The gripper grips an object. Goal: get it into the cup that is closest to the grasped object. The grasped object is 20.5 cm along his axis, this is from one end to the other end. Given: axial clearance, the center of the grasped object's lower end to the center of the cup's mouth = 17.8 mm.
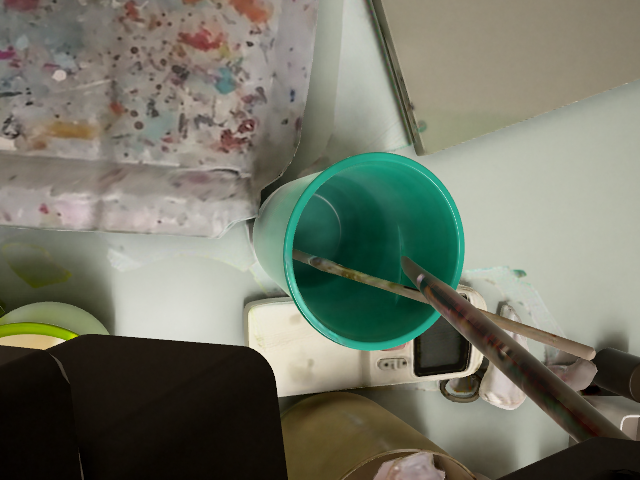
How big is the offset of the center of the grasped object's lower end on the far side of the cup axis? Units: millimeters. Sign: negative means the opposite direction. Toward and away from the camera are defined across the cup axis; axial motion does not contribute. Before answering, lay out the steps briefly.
Leading end at (402, 261), cup at (377, 252)
Gap along the axis ≈ 17.8 mm
Pushed straight in, it lands at (386, 257)
Its miss has a component of 9.6 px further from the camera
Scale that way ≈ 2.1 px/mm
Offset = 9.6 / 2.1 = 4.6 mm
Answer: +4.6
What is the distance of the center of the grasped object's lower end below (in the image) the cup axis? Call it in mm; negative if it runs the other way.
+1.2
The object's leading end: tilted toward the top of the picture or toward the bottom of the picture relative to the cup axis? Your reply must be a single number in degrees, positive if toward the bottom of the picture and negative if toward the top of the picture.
-7
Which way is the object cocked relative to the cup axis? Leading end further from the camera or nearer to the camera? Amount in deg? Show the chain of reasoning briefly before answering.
Leading end at (402, 261)
50 mm back along its center line: (433, 289)
If it were straight, that would be at (460, 276)
The difference has a component of 21.7 px nearer to the camera
At about 2.61 px/mm, that's 21.7 / 2.61 = 8.3 mm
Its rear end leans asin(8.3 / 50) = 10° that way, so its leading end points further from the camera
Answer: further, 10°
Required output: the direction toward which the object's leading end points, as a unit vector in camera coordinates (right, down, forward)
[-0.09, -0.16, 0.98]
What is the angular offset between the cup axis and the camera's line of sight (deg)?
22°
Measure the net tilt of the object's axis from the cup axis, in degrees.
12°
